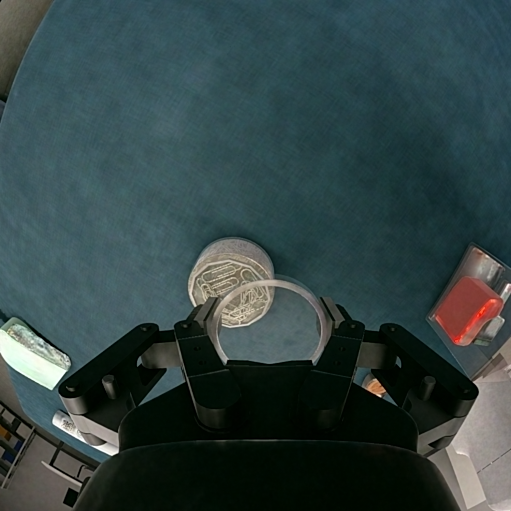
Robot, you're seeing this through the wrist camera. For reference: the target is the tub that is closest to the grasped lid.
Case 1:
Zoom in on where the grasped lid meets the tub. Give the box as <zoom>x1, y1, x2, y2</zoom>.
<zoom>90, 150, 380, 440</zoom>
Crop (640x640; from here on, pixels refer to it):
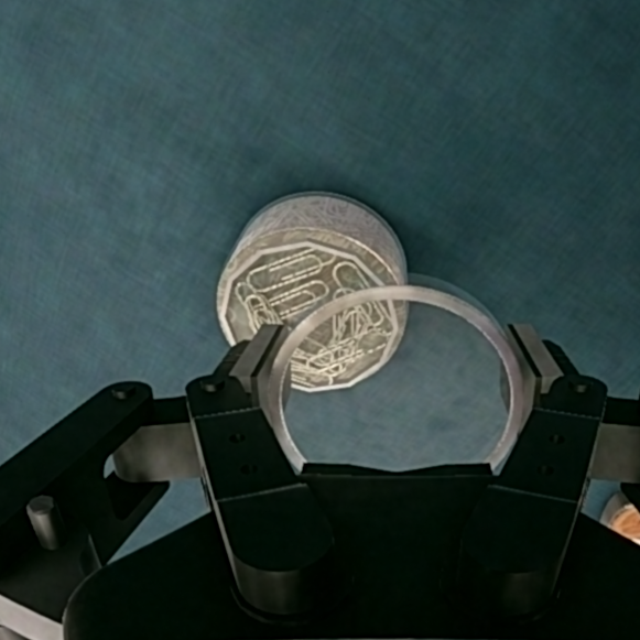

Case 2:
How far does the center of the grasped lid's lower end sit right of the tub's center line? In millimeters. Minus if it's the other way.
26.2

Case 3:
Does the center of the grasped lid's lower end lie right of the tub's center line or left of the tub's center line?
right

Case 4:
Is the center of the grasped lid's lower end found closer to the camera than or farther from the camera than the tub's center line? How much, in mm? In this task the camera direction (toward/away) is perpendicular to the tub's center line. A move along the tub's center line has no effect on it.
3.5 mm closer

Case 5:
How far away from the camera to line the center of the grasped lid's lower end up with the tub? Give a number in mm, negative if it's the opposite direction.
3.5

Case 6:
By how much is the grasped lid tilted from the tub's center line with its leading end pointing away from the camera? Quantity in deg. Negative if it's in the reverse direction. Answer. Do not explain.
13

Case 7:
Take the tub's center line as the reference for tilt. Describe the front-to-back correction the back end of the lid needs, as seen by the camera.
Leaning away from the camera

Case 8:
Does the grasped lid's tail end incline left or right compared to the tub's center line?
left

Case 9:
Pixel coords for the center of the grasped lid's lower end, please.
[396, 387]

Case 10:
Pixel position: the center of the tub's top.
[307, 323]

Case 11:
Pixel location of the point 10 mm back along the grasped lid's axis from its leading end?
[396, 406]

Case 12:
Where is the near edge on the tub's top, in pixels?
[312, 242]

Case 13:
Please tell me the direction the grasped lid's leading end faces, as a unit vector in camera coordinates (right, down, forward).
[0.05, -0.19, 0.98]

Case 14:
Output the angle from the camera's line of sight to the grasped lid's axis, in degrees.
27

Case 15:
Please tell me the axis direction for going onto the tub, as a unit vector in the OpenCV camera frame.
[0.04, -0.41, 0.91]

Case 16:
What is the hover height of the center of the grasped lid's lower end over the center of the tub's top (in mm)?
29.6

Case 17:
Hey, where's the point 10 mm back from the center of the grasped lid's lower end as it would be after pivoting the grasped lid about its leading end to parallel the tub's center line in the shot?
[396, 414]

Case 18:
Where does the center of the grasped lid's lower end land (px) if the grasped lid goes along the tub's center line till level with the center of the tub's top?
[395, 323]

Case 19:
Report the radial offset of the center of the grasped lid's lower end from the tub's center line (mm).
26.4
